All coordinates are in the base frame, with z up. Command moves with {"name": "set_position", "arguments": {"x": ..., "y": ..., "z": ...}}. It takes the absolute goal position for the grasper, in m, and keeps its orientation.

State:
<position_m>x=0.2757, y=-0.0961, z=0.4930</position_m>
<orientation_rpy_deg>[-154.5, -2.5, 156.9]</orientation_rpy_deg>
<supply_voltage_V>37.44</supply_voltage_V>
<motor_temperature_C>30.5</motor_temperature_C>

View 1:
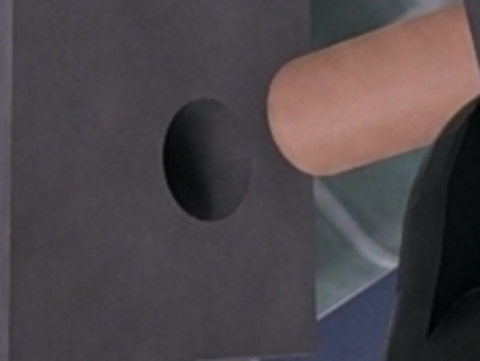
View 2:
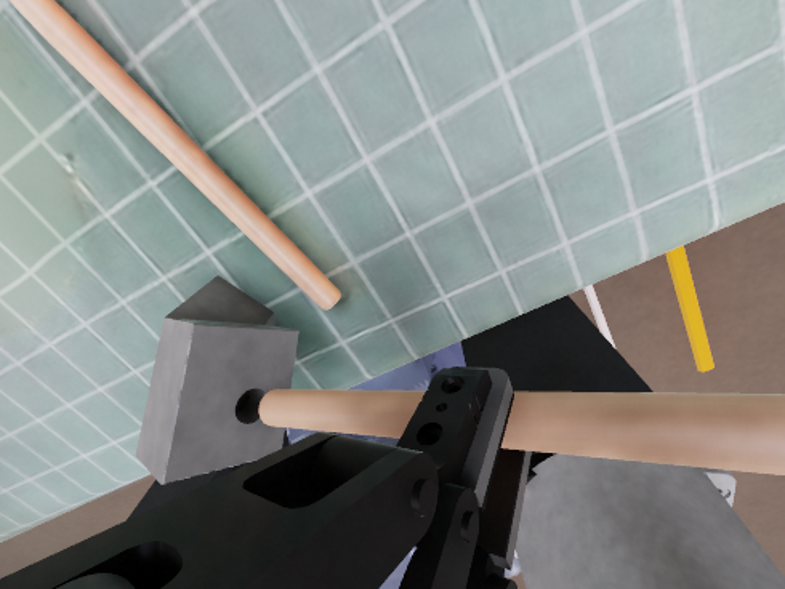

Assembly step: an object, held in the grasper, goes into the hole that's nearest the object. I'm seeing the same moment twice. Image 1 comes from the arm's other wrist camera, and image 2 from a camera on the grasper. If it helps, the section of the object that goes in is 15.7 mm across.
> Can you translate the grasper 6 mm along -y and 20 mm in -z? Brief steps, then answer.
Now at x=0.2757, y=-0.0961, z=0.4930
Move by x=0.0000, y=-0.0060, z=-0.0200
x: 0.2757 + 0.0000 = 0.2757
y: -0.0961 - 0.0060 = -0.1021
z: 0.4930 - 0.0200 = 0.4730
=> {"name": "set_position", "arguments": {"x": 0.2757, "y": -0.1021, "z": 0.4730}}
